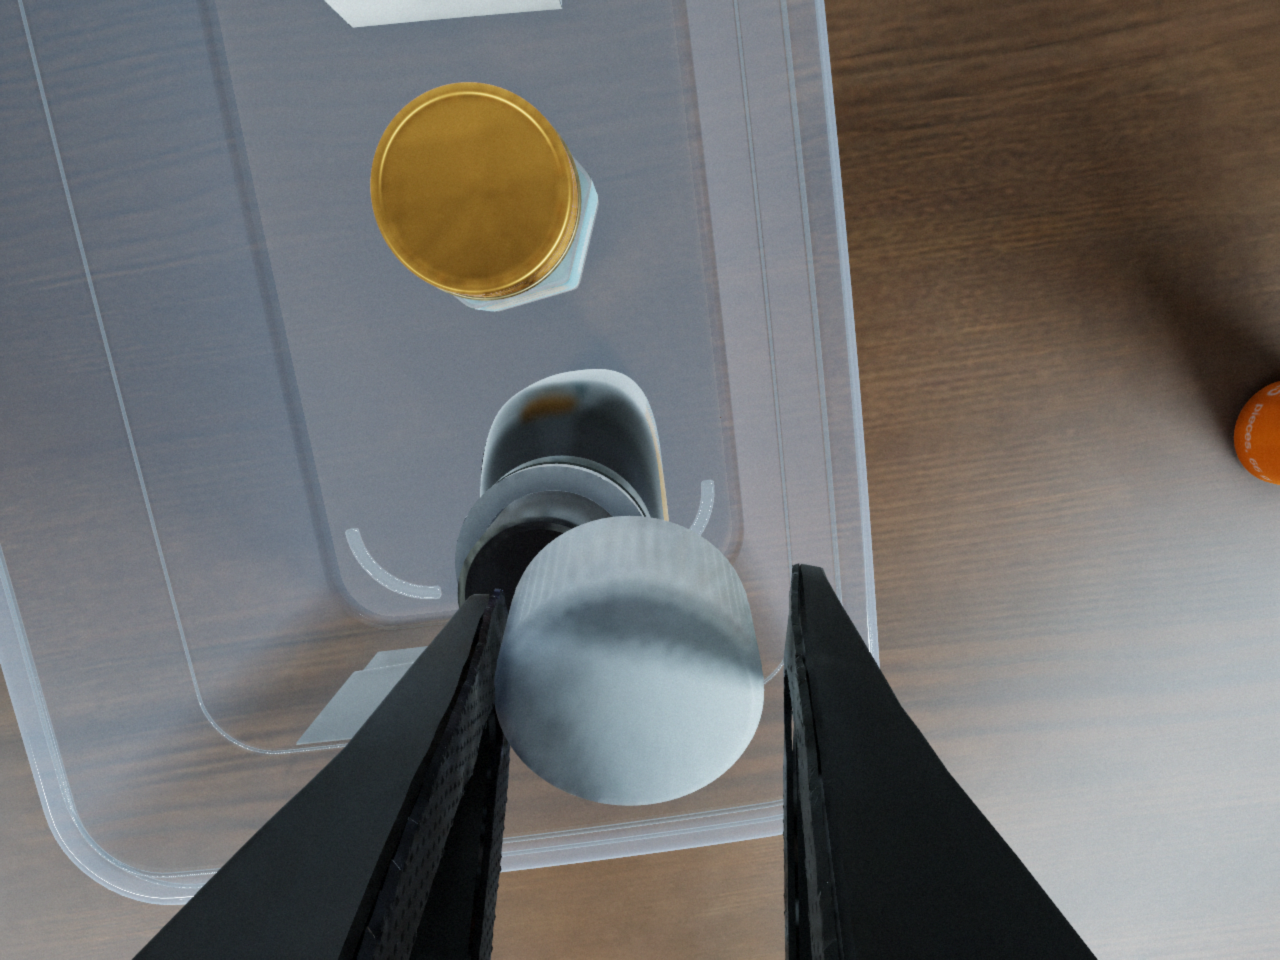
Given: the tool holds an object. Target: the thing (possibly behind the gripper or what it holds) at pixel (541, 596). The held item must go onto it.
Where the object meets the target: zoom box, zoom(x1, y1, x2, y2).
zoom(340, 310, 920, 890)
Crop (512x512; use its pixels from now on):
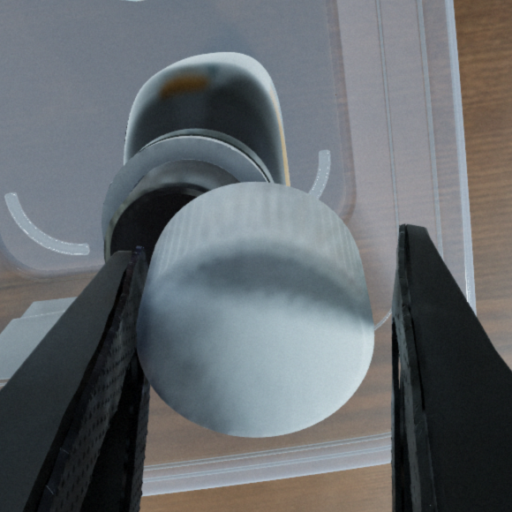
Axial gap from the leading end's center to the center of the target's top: 4.0 mm
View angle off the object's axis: 31.9°
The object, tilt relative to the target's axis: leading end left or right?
Left
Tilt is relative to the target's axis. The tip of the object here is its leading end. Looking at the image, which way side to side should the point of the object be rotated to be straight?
Right
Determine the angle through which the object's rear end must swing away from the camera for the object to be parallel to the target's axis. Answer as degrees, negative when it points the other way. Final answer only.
-11.8
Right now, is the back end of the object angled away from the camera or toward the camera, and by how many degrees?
Away from the camera, 11.8 degrees
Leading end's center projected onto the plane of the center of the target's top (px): (257, 267)
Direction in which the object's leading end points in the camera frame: [0.00, -0.38, 0.93]
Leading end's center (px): (256, 276)
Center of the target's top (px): (178, 253)
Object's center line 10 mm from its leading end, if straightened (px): (254, 303)
